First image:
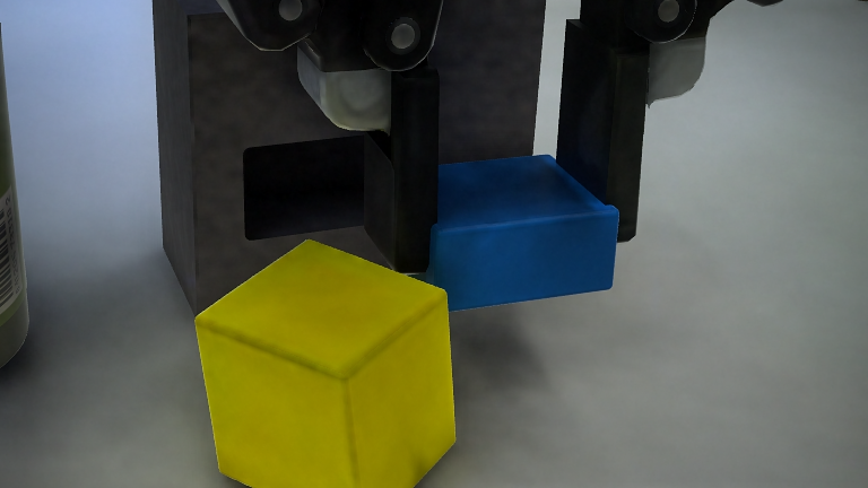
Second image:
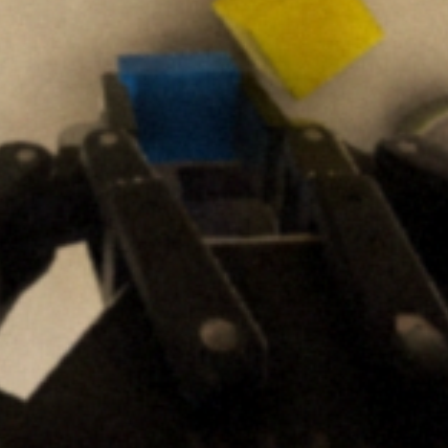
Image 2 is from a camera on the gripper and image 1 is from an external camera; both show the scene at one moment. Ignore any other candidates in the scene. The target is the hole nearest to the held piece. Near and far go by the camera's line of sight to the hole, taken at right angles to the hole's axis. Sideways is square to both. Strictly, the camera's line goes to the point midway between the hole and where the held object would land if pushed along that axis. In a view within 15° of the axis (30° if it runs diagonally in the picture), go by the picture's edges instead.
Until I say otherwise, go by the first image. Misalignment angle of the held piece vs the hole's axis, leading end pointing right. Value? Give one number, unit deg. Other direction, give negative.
-2

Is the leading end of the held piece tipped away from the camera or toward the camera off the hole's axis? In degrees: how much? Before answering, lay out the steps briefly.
If it were straight, the held piece would be seen about 35° from end-on
It's seen about 32° from end-on
Its tail end leans 35 - 32 = 3° toward the camera, so its leading end points away from the camera
=> Away, 3 deg

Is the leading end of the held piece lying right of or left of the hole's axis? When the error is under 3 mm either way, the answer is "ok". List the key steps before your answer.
Leading end at (465, 199), hole at (341, 183)
Gap along the axis ≈ 11.5 mm
Pushed straight in, it lands at (443, 173)
Its miss has a component of 85.6 px right
Scale that way ≈ 5.15 px/mm
Offset = 85.6 / 5.15 = 16.6 mm
=> Right

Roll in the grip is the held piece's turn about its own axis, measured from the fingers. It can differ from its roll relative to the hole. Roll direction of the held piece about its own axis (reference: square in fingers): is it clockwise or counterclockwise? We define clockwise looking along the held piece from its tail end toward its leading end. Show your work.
Across its leading end, its midline runs from (378, 209) to (548, 190)
Square in the fingers, that would run from (378, 211) to (548, 187)
So it's rolled about 2° clockwise
=> Clockwise

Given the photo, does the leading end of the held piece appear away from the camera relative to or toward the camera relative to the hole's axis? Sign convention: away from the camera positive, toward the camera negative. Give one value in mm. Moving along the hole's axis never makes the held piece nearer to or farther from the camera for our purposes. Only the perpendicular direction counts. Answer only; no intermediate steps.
12.9

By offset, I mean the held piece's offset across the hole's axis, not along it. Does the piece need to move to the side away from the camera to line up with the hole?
No
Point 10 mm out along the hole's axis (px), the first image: (357, 206)
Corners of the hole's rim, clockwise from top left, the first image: (243, 148), (437, 126), (432, 216), (244, 241)
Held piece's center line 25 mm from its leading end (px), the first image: (519, 252)
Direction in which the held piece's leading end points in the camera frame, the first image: [-0.37, -0.40, 0.84]
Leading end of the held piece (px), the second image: (174, 149)
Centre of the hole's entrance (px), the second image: (240, 181)
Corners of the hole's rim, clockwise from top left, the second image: (175, 167), (288, 163), (313, 195), (186, 201)
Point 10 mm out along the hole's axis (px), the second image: (241, 152)
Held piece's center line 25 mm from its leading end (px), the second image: (175, 76)
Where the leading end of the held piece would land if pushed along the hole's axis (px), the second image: (174, 182)

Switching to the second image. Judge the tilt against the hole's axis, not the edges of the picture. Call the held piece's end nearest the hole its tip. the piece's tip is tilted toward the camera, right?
no
